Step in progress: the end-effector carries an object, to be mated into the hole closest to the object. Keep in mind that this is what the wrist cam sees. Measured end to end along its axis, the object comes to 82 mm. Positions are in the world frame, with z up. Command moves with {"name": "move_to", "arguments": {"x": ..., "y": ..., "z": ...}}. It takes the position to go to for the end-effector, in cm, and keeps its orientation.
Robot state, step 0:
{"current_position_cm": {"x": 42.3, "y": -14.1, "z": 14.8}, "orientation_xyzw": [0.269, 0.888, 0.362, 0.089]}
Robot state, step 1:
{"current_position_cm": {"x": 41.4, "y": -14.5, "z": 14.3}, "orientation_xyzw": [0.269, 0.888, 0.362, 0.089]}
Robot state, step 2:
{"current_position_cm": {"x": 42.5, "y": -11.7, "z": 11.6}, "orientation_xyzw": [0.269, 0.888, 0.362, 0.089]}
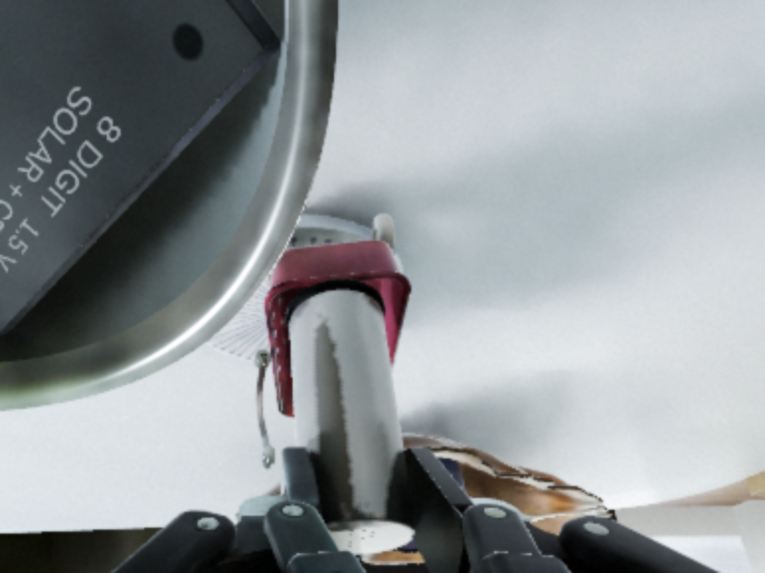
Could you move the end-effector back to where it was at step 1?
{"name": "move_to", "arguments": {"x": 41.4, "y": -14.5, "z": 14.3}}

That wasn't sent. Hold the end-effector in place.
{"name": "move_to", "arguments": {"x": 42.5, "y": -11.7, "z": 11.6}}

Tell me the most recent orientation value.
[0.269, 0.888, 0.362, 0.089]
